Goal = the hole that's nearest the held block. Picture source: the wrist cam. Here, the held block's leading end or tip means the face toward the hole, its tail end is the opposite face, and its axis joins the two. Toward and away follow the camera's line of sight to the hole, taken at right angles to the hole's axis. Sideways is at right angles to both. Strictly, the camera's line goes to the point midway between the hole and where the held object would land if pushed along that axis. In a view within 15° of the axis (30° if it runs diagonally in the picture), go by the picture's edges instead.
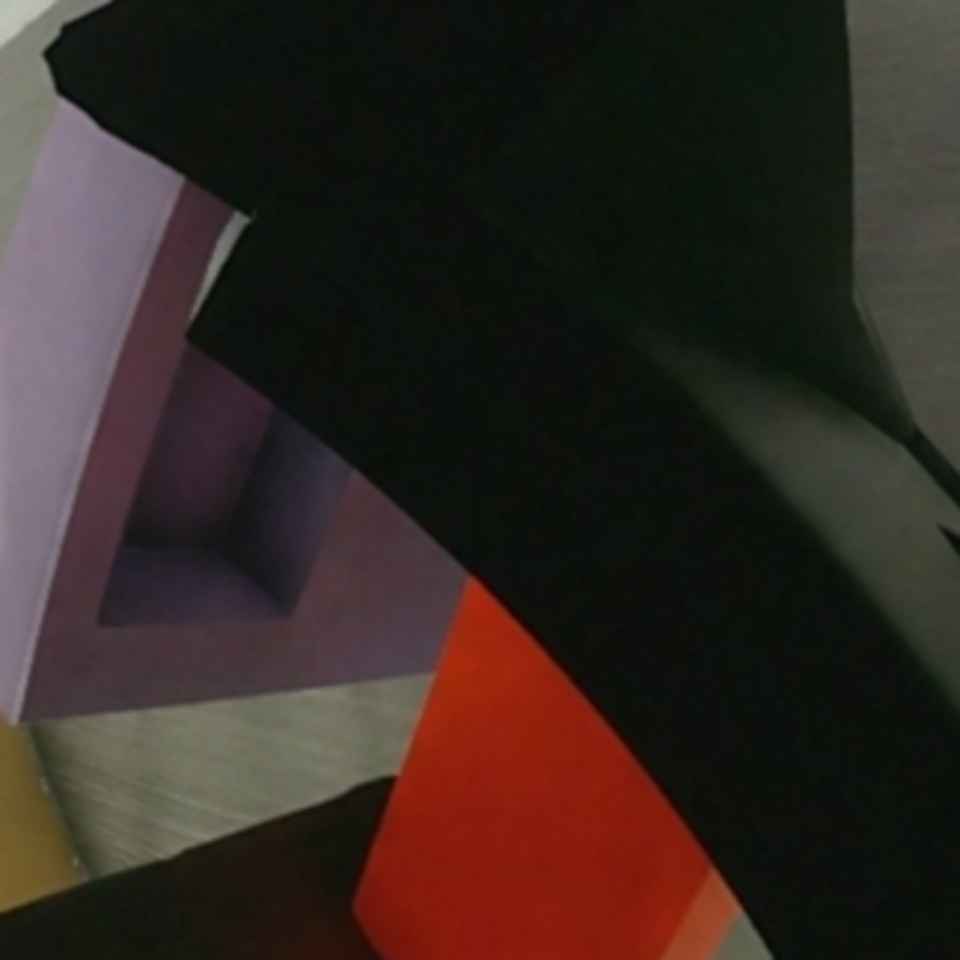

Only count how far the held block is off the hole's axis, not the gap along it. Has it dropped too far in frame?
Yes
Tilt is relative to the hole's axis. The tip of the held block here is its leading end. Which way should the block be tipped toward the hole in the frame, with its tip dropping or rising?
rising
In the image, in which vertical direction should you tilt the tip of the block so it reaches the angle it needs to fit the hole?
Up
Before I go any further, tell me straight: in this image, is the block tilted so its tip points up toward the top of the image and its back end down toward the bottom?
No
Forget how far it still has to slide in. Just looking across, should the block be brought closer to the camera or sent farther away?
closer
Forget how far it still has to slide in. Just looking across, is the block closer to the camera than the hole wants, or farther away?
farther away
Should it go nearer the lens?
Yes
